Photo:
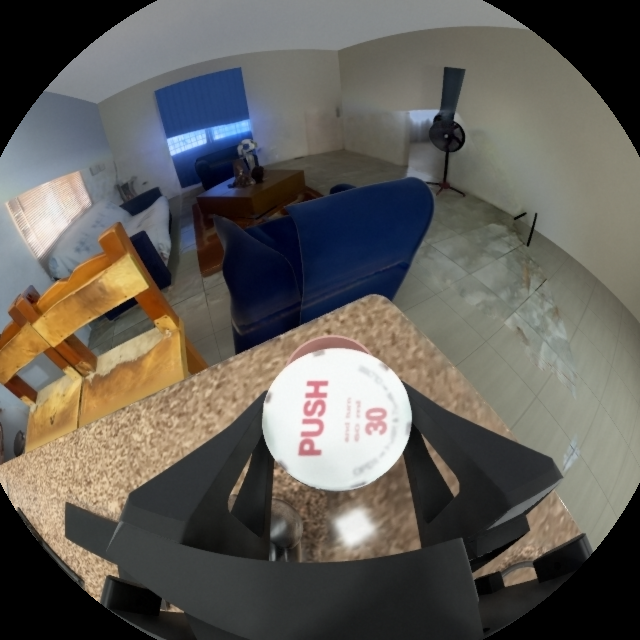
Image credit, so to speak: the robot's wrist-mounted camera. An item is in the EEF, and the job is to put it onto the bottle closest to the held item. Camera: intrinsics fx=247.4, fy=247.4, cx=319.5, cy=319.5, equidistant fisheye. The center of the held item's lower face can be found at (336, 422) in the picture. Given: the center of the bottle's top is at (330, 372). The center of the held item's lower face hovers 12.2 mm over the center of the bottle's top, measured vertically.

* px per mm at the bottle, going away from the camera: 1.7
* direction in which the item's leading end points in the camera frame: [0.07, 0.60, 0.80]
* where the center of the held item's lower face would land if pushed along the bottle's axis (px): (337, 429)
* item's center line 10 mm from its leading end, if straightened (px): (336, 414)

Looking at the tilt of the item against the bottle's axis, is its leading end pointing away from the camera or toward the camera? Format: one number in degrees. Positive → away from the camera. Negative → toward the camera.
4

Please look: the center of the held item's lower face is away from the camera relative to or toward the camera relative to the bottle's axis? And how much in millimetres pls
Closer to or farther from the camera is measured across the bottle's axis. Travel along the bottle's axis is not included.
30.8 mm toward

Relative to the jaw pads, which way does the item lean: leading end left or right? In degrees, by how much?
1 deg right
